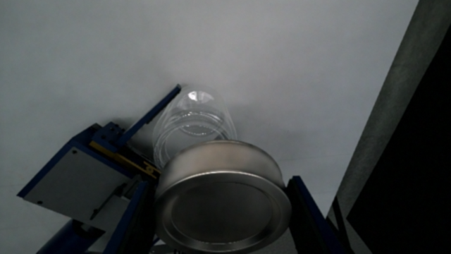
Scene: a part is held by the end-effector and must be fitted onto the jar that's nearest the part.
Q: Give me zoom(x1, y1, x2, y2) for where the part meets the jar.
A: zoom(90, 14, 330, 254)
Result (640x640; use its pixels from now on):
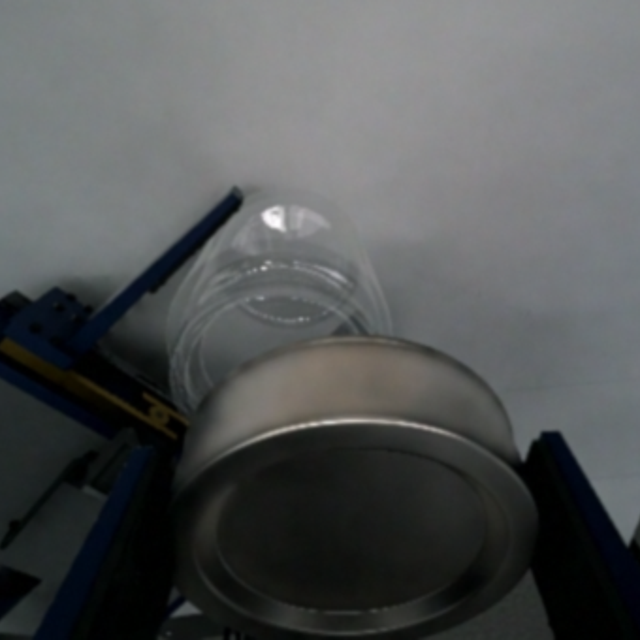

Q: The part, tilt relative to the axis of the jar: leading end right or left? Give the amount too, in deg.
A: right, 4 deg

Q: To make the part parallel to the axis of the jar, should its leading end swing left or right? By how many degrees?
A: left, 4 deg

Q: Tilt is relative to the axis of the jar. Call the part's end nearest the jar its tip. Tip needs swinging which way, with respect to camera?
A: Away from the camera.

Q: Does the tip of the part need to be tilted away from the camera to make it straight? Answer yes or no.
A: yes

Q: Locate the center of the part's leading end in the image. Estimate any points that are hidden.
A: [351, 467]

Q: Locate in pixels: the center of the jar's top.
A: [279, 388]

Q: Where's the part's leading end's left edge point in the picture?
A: [186, 467]

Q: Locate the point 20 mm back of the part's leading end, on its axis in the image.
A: [353, 556]

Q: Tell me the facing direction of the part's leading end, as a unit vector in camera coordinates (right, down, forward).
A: [-0.04, -0.48, 0.88]

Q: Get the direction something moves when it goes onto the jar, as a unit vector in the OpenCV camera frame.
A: [-0.12, -0.44, 0.89]

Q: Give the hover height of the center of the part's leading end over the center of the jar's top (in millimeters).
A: 30.7 mm

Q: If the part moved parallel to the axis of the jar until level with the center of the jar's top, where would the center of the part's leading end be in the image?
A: [341, 384]

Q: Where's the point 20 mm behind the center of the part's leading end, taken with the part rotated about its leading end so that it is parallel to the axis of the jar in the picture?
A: [361, 553]
